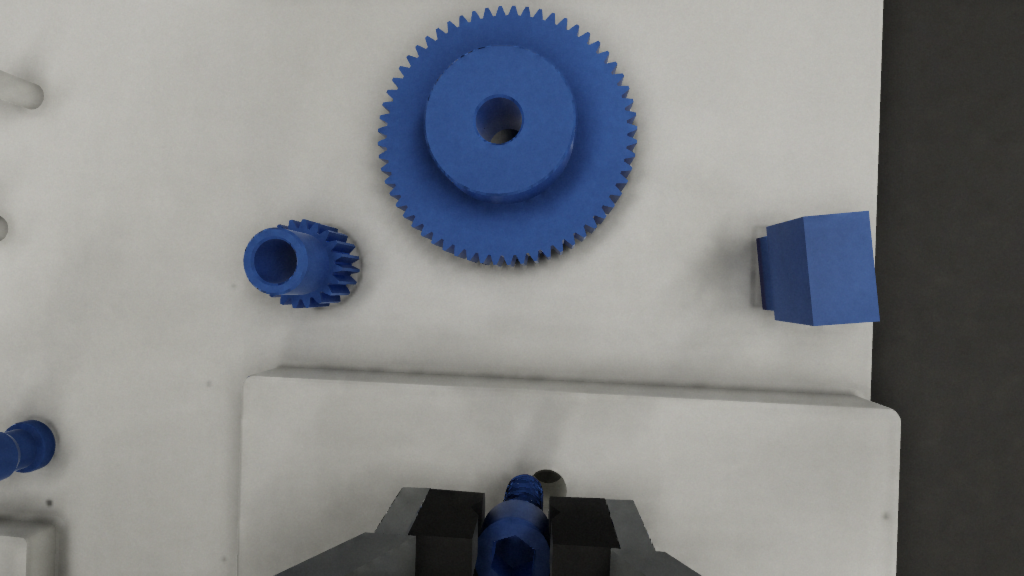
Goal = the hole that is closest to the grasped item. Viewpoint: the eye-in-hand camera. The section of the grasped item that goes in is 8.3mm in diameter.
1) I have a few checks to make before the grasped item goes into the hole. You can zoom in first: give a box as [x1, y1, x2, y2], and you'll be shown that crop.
[440, 396, 620, 576]
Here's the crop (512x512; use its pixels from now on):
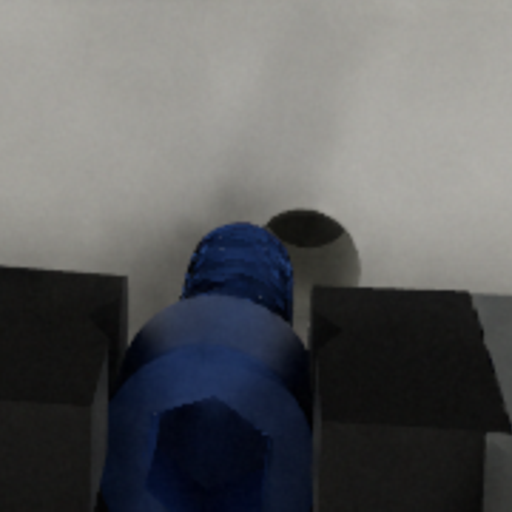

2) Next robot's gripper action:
Swing the grasped item's rear end 3.7° away from the camera, pivoting on its leading end. Shift the grasped item 4.8 mm right and 0.6 mm away from the camera. Then push it straight in.

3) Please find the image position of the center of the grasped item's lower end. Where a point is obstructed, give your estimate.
(241, 273)

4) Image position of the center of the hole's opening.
(303, 266)

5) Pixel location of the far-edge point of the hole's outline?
(297, 320)

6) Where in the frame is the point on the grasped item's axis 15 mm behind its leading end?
(225, 357)

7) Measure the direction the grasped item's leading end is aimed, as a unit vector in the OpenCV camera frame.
[0.10, 0.07, 0.99]

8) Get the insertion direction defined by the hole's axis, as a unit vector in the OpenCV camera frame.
[0.10, 0.00, 1.00]

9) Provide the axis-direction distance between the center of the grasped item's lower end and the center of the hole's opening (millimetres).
4.4

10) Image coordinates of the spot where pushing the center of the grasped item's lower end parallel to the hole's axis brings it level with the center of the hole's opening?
(245, 249)

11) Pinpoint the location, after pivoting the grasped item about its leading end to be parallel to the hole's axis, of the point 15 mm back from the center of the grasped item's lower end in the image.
(225, 372)
